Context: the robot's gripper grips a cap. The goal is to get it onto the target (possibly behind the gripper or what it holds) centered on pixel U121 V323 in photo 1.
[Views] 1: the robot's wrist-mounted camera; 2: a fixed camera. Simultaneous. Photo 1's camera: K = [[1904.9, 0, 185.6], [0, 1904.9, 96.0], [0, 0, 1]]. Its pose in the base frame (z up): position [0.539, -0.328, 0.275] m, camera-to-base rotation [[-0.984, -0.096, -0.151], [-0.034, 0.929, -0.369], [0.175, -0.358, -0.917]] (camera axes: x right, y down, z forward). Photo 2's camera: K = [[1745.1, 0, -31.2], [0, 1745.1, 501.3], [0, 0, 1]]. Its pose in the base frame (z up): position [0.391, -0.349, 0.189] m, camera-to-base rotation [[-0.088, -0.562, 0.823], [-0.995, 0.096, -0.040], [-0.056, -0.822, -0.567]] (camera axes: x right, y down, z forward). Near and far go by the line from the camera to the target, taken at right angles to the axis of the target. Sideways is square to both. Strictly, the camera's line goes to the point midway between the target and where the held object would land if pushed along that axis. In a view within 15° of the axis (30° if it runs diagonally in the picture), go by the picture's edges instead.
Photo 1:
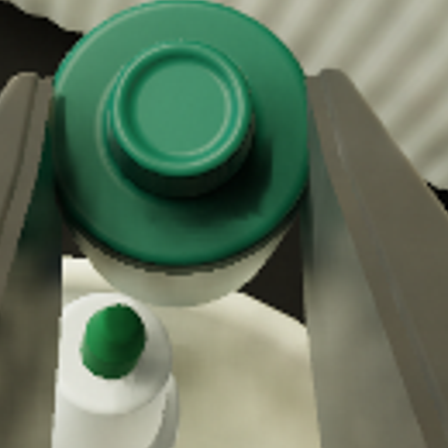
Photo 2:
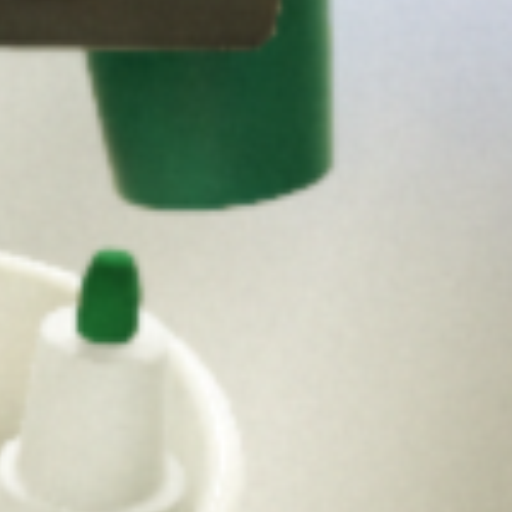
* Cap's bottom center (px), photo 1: [177, 204]
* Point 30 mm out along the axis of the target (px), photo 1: [185, 213]
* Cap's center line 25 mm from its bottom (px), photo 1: [175, 119]
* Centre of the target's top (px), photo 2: [112, 254]
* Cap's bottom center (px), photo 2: [222, 180]
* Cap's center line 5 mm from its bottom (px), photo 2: [216, 116]
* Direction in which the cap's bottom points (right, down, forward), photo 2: [0.16, 0.89, 0.42]
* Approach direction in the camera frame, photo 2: [0.06, 0.82, 0.57]
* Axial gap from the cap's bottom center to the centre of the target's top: 7 mm
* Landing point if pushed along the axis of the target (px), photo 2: [220, 262]
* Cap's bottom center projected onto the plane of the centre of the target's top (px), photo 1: [162, 230]
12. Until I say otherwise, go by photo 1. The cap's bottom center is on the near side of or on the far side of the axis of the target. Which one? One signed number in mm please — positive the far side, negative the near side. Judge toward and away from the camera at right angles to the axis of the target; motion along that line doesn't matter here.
9
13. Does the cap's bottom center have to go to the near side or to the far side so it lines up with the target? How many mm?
Near side, 9 mm
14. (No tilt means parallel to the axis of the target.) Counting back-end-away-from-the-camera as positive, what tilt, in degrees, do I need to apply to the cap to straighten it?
9.1 degrees
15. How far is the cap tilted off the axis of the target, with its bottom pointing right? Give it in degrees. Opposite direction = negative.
6.6
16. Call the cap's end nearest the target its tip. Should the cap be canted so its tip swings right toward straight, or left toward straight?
Left
